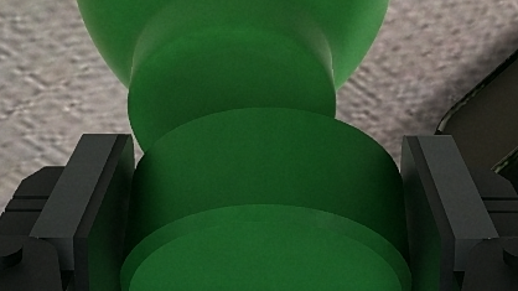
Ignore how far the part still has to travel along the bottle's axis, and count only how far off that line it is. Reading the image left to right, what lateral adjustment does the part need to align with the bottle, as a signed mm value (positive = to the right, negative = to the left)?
-5.4 mm
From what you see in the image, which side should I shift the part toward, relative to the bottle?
The left
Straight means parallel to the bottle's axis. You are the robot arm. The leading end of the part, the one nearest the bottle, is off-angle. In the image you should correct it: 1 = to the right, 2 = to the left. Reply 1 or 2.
2
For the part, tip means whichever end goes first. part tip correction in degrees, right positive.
-2
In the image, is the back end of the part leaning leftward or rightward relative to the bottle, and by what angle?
Leftward, 2°
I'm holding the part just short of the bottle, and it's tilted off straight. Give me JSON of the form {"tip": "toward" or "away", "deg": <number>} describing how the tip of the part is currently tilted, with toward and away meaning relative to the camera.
{"tip": "toward", "deg": 11}
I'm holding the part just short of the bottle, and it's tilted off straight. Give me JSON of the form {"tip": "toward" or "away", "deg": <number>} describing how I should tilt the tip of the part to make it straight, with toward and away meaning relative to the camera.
{"tip": "away", "deg": 11}
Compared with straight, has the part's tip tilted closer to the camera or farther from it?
Closer to the camera.
